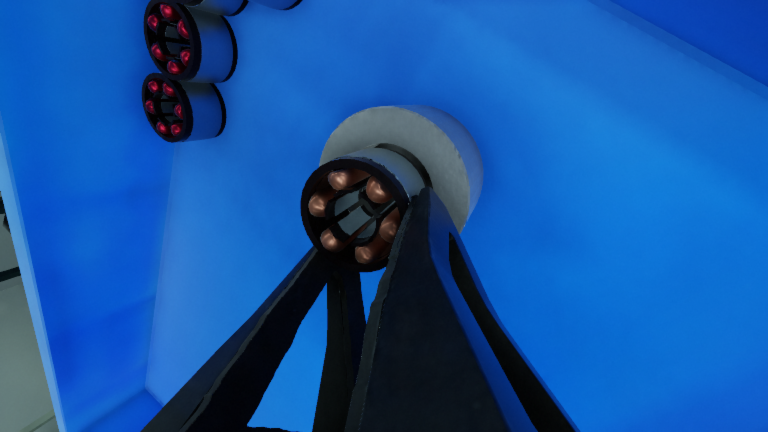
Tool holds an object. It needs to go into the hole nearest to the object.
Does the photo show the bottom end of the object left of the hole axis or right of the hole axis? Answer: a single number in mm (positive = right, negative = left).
0
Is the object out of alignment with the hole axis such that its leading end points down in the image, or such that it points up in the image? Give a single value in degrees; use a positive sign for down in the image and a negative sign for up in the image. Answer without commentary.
1
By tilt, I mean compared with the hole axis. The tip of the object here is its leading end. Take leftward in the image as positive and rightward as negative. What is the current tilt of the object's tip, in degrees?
4°
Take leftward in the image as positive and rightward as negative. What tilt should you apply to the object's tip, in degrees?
-4°
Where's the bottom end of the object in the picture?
(381, 196)
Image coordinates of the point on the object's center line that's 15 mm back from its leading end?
(364, 209)
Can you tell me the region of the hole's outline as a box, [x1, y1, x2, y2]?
[343, 143, 433, 239]
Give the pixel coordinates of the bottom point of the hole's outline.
(385, 238)
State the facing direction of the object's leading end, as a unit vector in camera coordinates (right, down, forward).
[0.35, -0.32, 0.88]
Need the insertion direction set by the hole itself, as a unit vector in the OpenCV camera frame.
[0.42, -0.33, 0.85]
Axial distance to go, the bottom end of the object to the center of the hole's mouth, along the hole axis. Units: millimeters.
3 mm
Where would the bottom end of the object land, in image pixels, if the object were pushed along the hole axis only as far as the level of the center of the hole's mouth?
(384, 194)
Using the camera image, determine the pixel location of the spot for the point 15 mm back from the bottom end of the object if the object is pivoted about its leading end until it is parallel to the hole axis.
(360, 209)
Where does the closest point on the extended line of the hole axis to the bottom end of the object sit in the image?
(381, 196)
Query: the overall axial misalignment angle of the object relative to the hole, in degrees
4
